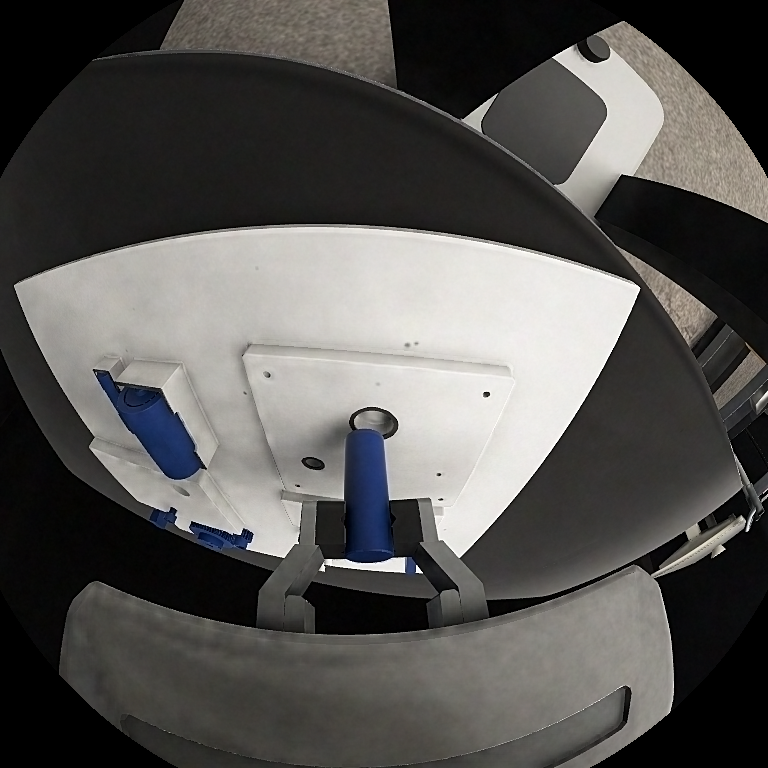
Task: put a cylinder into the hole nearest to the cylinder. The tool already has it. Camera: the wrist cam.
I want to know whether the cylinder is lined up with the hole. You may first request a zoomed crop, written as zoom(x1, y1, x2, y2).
zoom(220, 350, 480, 610)
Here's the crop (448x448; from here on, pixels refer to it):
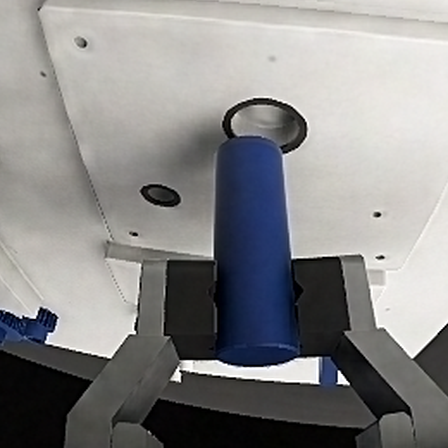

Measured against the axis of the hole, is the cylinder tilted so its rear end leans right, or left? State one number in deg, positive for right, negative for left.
7

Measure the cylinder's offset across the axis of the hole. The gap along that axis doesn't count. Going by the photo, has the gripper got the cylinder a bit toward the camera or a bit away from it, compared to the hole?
A bit toward the camera, 2 mm.

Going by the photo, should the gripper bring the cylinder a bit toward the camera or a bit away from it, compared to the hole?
A bit away from the camera, 2 mm.

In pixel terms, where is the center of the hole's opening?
(264, 128)

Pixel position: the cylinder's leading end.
(248, 155)

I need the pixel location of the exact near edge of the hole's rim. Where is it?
(268, 104)

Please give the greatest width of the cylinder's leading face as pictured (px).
67 px

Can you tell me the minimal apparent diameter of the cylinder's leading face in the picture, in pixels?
41 px

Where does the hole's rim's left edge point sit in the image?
(230, 124)

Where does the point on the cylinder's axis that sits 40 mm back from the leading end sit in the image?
(254, 311)

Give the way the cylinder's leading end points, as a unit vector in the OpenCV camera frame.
[-0.07, -0.66, 0.75]

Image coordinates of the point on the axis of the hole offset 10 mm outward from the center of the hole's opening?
(261, 158)

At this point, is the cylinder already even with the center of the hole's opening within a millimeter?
no

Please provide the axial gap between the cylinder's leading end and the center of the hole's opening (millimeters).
11 mm

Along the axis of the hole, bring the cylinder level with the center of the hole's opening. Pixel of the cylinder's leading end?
(253, 122)

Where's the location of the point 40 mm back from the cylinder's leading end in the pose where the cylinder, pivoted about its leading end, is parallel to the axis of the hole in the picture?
(228, 309)
